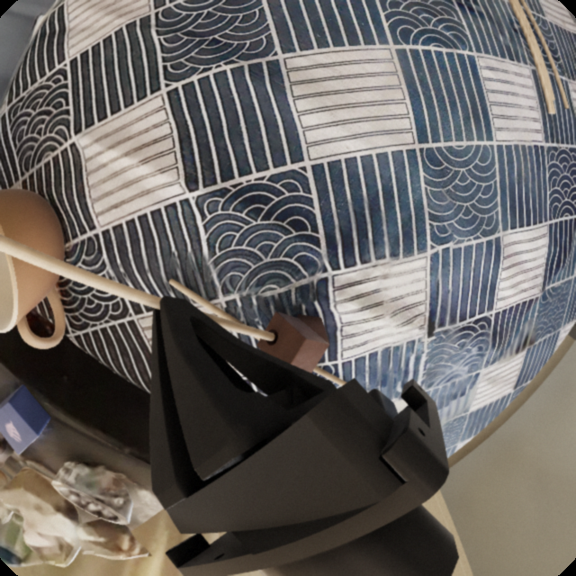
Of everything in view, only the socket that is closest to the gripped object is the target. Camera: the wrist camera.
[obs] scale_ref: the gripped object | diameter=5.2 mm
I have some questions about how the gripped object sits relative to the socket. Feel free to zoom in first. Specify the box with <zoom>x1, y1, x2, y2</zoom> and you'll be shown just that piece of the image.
<zoom>220, 290, 320, 390</zoom>
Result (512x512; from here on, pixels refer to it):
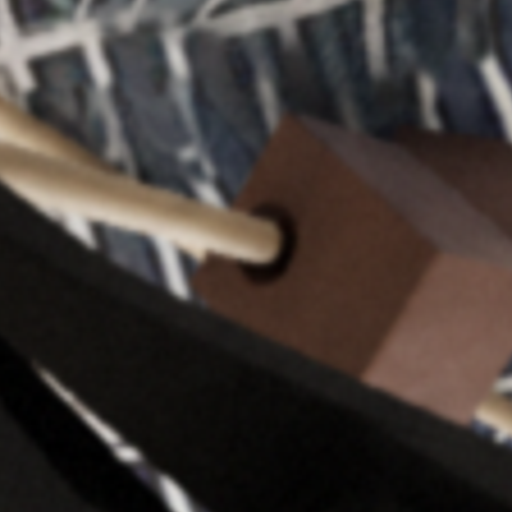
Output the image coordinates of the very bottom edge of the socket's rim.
(256, 285)
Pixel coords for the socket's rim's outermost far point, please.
(238, 236)
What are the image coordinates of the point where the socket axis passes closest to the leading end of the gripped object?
(251, 239)
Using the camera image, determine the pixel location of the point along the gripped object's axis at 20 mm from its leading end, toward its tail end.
(155, 211)
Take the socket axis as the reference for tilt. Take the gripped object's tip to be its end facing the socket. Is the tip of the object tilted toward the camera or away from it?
away
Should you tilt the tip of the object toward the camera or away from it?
toward
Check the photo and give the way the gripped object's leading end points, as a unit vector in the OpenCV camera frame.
[0.58, 0.31, 0.75]
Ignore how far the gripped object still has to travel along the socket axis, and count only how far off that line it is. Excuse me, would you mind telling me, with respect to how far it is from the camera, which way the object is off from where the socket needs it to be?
Too near the camera
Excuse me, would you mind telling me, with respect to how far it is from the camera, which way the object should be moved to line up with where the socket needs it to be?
Farther from the camera
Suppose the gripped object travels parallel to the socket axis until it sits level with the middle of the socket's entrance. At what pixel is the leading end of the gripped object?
(281, 246)
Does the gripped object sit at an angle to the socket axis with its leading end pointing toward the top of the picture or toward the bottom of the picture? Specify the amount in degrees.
1° down
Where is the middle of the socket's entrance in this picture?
(266, 243)
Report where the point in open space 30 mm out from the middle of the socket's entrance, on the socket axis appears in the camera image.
(72, 196)
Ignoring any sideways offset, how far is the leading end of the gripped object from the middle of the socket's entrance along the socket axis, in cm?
0.24 cm
